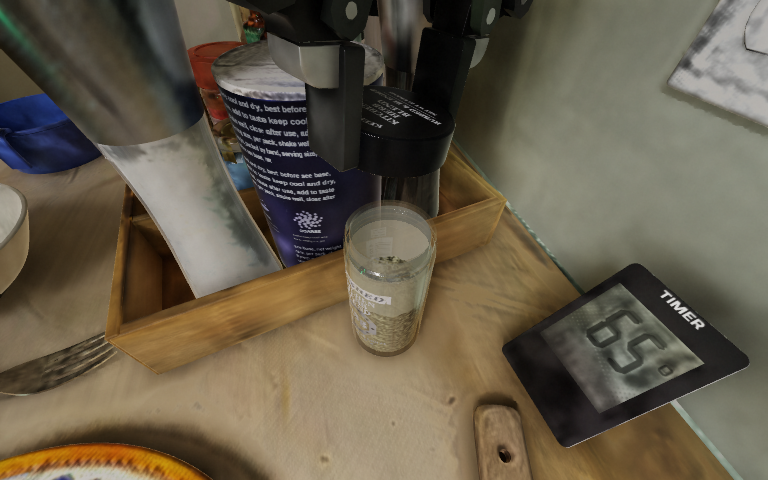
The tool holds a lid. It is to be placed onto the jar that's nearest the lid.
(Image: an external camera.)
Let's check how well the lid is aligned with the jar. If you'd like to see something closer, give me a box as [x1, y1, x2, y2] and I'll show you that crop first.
[220, 50, 500, 330]
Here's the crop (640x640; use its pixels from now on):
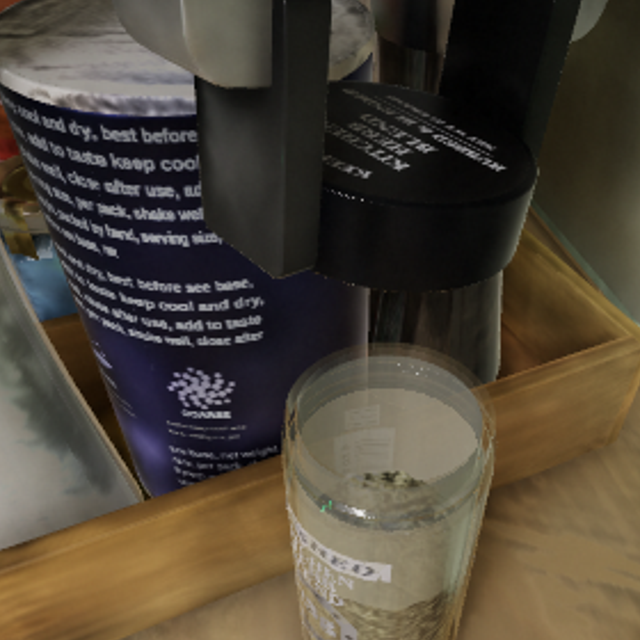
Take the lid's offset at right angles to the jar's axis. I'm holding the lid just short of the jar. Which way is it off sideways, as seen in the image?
Left.
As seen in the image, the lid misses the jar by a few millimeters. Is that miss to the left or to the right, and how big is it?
To the left, 3.1 mm
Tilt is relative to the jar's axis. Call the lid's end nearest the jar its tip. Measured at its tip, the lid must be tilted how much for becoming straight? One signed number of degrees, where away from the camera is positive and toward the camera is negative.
+3°
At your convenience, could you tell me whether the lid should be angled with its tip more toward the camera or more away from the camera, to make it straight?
Away
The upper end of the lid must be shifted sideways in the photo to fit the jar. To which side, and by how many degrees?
Left, 8°
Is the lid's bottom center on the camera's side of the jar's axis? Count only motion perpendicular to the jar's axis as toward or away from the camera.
no
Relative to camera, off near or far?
Far
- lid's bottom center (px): [381, 214]
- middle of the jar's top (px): [390, 409]
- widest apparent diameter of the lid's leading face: 277 px
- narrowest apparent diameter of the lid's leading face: 133 px
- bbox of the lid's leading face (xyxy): [242, 153, 515, 294]
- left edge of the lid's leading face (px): [243, 192]
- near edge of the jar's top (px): [387, 493]
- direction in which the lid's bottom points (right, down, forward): [-0.15, 0.70, 0.70]
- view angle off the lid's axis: 63°
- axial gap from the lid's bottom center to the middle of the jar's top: 38.8 mm
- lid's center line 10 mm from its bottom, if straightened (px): [383, 160]
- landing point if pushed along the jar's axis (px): [377, 375]
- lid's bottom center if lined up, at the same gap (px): [398, 247]
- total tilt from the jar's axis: 8°
